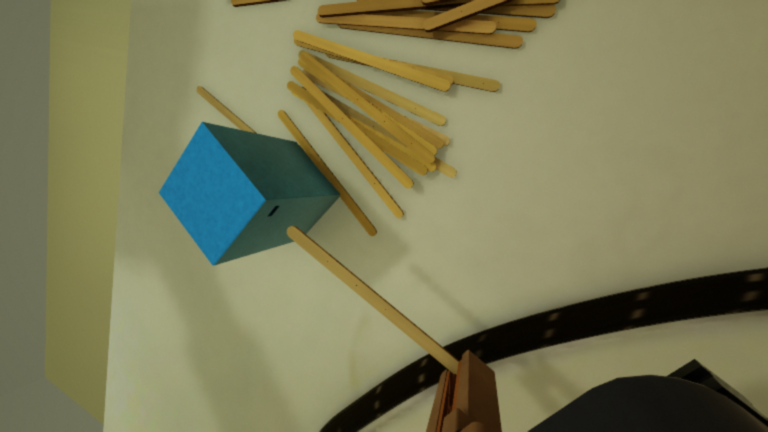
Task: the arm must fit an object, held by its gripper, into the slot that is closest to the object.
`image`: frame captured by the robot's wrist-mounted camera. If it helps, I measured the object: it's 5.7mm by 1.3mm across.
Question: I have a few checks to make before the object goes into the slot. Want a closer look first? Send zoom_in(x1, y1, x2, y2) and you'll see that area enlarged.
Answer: zoom_in(230, 180, 340, 290)
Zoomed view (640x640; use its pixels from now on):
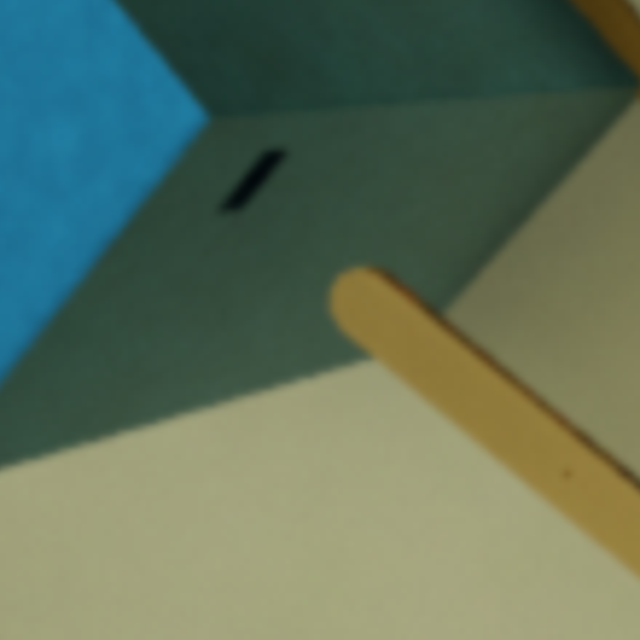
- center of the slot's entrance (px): [253, 180]
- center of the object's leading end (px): [339, 280]
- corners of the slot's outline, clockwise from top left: [265, 151], [291, 148], [241, 209], [214, 213]
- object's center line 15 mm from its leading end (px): [484, 400]
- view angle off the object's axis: 72°
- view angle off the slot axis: 67°
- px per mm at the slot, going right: 12.7
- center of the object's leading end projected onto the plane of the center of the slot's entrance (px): [243, 162]
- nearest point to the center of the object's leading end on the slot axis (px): [347, 296]
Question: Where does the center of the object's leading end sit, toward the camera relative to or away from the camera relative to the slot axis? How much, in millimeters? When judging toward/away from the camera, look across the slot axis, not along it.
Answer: toward, 4.2 mm
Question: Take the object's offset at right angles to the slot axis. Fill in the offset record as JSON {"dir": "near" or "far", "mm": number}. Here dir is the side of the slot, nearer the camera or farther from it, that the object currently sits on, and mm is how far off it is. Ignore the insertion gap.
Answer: {"dir": "near", "mm": 4.2}
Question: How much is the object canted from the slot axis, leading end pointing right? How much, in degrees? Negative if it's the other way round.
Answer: -10
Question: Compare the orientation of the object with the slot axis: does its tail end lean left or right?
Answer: right
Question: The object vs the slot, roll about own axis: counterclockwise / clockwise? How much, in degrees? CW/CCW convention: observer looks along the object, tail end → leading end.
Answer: Hard to tell from this view: probably between 27° clockwise and 9° counterclockwise. I'd look again from closer, or from another side.
